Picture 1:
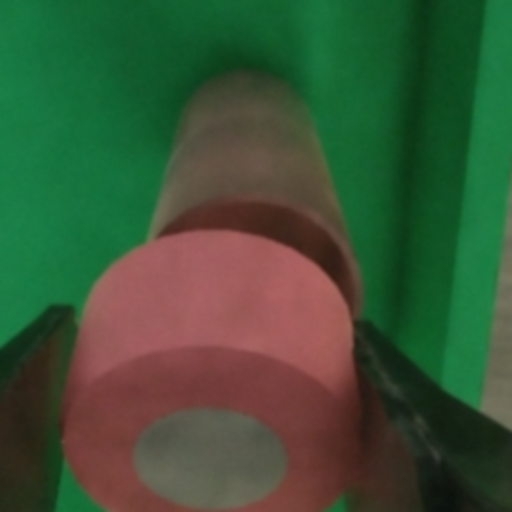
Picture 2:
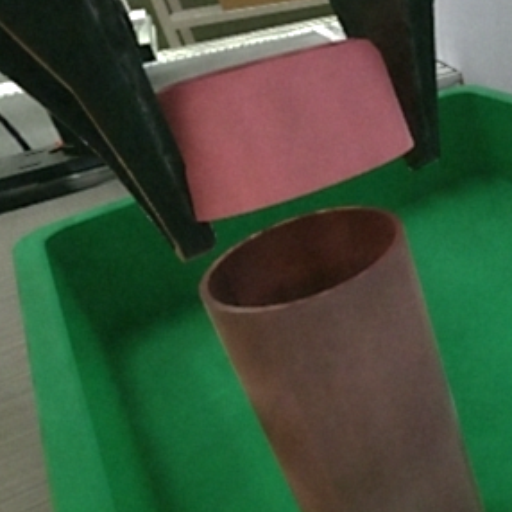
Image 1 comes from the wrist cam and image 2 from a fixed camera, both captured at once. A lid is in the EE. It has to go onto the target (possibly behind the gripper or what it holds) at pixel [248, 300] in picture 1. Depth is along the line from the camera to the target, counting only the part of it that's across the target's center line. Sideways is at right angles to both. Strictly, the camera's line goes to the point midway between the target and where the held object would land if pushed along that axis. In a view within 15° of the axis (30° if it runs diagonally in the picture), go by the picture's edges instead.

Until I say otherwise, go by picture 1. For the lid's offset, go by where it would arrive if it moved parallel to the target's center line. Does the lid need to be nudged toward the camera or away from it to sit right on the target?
Away from it

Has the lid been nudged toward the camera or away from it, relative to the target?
Toward it

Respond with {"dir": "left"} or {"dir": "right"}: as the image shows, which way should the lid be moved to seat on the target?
{"dir": "right"}

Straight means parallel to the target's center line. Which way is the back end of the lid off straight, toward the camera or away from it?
Away from the camera, by 14°.
